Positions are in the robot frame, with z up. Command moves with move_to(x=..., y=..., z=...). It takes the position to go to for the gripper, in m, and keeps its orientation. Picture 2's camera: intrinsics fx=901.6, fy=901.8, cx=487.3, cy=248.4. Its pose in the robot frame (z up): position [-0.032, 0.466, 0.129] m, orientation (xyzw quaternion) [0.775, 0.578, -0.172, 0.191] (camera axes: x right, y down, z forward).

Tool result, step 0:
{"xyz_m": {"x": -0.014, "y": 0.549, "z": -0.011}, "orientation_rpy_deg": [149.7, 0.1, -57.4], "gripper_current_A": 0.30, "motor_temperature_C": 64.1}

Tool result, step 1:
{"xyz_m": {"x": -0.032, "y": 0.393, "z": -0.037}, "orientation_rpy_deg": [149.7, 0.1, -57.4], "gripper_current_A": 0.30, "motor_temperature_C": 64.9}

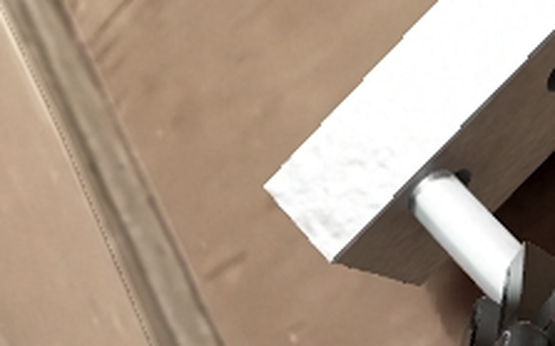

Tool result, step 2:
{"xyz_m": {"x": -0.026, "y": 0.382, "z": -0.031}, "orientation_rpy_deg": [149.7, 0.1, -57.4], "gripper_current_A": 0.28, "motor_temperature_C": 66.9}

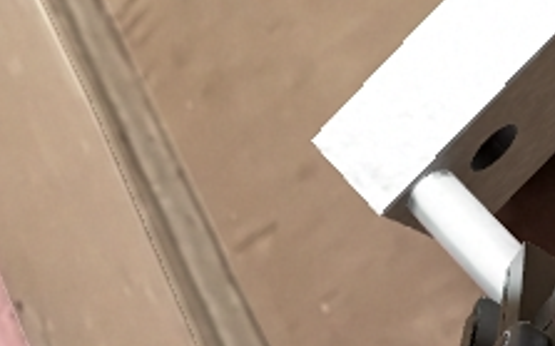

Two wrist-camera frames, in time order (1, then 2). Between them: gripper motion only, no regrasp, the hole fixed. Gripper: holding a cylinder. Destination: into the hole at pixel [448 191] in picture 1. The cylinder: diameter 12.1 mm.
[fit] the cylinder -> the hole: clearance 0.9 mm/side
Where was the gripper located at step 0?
{"x": -0.014, "y": 0.549, "z": -0.011}

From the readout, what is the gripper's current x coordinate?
-0.026
